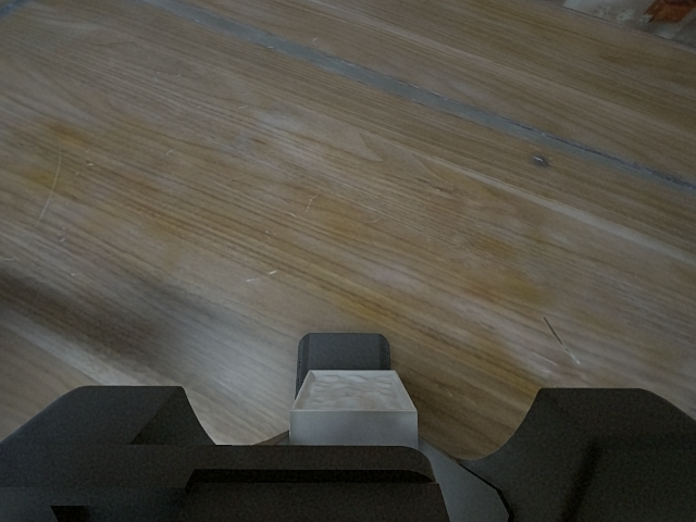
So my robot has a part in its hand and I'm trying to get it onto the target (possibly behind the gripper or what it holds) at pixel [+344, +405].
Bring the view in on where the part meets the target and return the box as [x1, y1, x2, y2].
[190, 242, 470, 522]
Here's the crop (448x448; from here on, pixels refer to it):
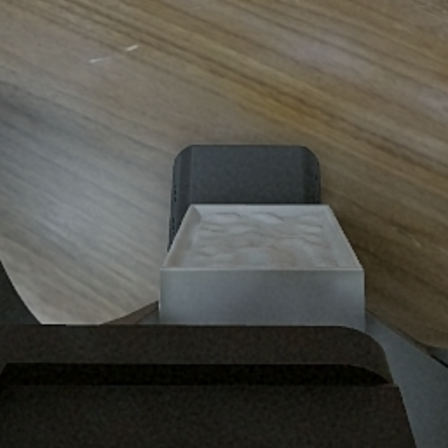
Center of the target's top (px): (246, 261)
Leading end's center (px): (259, 277)
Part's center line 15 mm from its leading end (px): (259, 298)
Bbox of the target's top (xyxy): [173, 144, 316, 404]
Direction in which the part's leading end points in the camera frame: [0.00, 0.08, 1.00]
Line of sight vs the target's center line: 7°
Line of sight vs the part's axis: 25°
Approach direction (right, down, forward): [-0.05, 0.37, 0.93]
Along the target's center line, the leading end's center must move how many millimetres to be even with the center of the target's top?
Hard to tell from nearly end-on: about 4 to 25 mm. A side view would help.
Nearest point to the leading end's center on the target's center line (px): (247, 264)
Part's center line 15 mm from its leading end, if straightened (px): (262, 284)
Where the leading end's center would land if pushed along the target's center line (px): (257, 273)
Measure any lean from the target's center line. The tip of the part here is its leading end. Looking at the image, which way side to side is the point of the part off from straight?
Right
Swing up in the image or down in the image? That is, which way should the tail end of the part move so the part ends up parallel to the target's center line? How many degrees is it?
17° up
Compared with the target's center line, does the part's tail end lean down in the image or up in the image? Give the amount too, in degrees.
17° down
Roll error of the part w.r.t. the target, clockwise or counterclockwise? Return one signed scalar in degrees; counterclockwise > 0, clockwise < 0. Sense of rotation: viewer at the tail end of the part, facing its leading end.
0
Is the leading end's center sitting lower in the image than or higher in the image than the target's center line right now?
Lower
